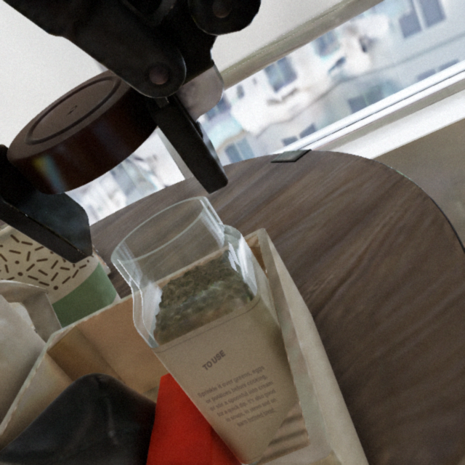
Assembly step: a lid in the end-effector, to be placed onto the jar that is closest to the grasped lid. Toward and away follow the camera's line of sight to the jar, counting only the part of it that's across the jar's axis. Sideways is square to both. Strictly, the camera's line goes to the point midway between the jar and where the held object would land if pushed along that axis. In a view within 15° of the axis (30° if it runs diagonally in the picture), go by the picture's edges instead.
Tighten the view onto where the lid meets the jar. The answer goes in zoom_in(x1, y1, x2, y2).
zoom_in(0, 90, 280, 370)
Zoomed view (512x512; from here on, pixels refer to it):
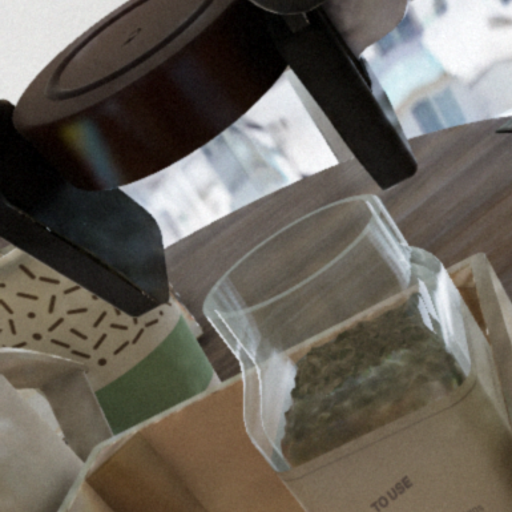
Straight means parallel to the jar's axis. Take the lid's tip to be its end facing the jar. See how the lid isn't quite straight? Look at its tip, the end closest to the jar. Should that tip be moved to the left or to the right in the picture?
Left
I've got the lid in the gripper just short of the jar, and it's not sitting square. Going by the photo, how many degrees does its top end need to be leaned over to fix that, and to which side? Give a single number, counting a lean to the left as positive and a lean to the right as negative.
-4°
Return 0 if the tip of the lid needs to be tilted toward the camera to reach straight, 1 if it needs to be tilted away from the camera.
0
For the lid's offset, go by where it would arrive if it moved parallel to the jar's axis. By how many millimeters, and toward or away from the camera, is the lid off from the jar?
5 mm toward the camera.
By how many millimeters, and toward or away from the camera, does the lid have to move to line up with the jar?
5 mm away from the camera.
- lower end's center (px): (182, 97)
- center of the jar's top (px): (292, 252)
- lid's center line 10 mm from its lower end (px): (142, 46)
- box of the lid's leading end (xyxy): [68, 16, 300, 191]
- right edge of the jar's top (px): (379, 196)
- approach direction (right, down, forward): [0.47, 0.80, 0.37]
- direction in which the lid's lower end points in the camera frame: [0.42, 0.67, 0.61]
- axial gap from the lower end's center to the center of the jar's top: 33 mm
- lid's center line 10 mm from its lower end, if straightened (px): (145, 42)
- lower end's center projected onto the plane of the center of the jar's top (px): (293, 261)
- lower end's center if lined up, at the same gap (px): (185, 94)
